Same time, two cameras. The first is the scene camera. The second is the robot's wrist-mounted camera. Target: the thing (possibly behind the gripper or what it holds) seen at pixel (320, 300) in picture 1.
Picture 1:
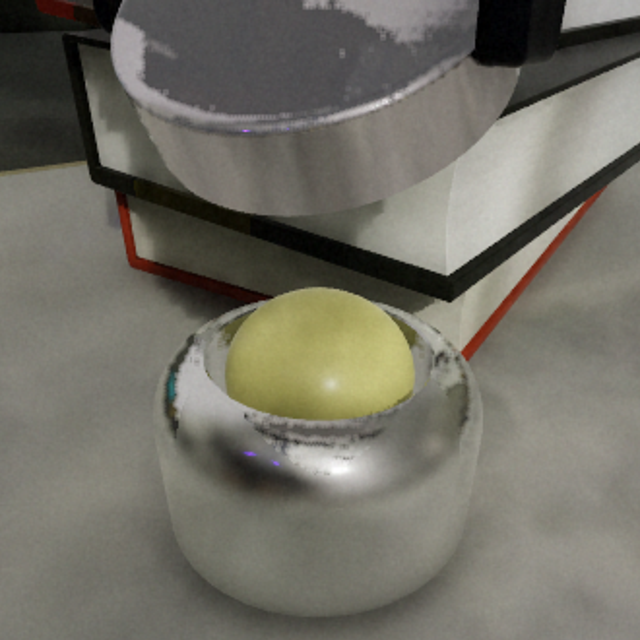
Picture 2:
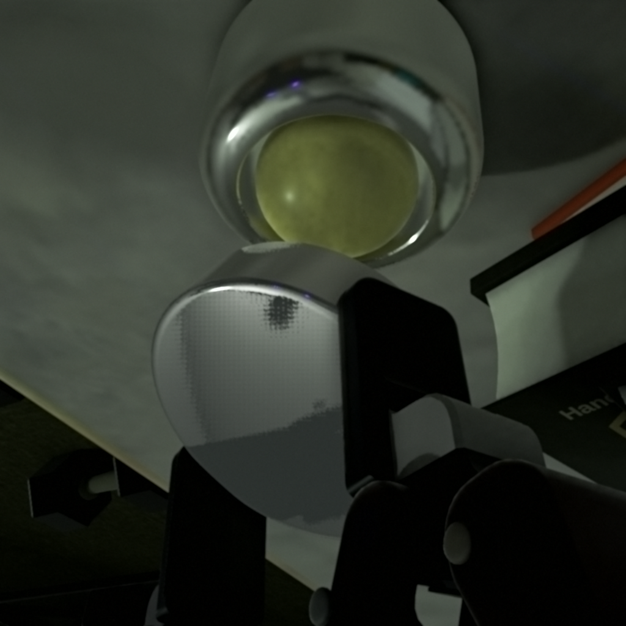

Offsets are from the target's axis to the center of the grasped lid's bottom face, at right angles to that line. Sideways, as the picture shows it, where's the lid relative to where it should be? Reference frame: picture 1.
Too far right
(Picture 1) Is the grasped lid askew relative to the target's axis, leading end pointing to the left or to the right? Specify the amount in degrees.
Right, 14°
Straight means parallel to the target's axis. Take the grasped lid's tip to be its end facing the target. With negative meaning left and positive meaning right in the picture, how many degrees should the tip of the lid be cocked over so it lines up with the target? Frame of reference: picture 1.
-14°
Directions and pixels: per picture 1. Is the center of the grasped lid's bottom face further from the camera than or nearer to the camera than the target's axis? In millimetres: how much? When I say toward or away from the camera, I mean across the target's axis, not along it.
0 mm
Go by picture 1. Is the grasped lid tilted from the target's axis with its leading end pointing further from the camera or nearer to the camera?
Further
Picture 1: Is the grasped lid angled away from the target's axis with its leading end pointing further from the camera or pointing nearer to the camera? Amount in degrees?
Further, 23°
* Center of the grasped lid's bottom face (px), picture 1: (329, 75)
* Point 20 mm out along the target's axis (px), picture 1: (320, 203)
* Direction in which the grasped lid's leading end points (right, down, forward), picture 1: [0.18, 0.43, 0.88]
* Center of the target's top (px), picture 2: (332, 232)
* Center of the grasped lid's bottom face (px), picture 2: (317, 378)
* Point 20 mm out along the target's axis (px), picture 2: (326, 294)
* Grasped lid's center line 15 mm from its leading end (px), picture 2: (283, 423)
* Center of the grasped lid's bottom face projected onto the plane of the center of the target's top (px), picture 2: (330, 236)
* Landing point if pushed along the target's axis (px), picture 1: (328, 301)
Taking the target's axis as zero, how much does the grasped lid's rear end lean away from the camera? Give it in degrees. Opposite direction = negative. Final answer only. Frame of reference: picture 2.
-15
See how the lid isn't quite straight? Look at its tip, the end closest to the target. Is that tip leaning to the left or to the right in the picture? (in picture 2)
Right
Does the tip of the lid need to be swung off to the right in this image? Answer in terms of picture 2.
No.
